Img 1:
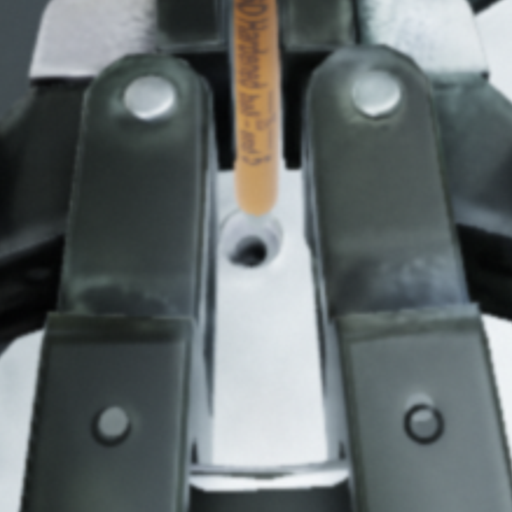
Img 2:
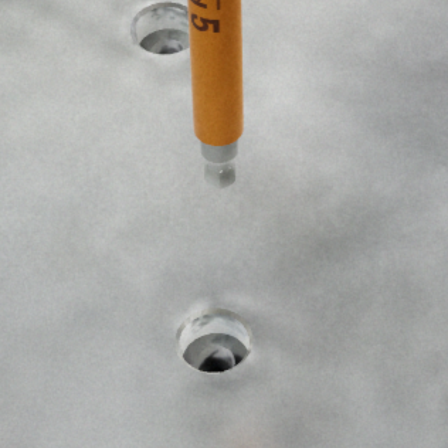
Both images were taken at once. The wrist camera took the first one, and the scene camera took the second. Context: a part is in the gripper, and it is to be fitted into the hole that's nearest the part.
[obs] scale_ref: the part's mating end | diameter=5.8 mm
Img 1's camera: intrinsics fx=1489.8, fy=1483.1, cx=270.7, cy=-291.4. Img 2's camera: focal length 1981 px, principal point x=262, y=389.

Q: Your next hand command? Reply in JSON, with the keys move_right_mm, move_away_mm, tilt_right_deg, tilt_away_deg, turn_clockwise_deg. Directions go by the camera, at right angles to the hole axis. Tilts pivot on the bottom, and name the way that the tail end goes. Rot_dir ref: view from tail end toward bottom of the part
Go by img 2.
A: {"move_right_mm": -3.2, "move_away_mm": -9.4, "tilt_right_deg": -2, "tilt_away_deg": -5, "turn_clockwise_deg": 0}
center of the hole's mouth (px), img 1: x=250, y=237
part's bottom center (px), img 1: x=257, y=216
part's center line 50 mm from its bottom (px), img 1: x=254, y=101
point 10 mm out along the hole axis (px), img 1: x=249, y=215
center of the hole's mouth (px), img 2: x=213, y=340
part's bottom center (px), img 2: x=220, y=180
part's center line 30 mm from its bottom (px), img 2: x=216, y=38
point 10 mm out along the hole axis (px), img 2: x=210, y=306
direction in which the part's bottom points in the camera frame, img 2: [0.00, 0.60, 0.80]
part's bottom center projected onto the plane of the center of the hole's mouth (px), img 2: x=228, y=293
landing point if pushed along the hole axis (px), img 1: x=260, y=286
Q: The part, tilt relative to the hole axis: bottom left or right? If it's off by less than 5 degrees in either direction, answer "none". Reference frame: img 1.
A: none
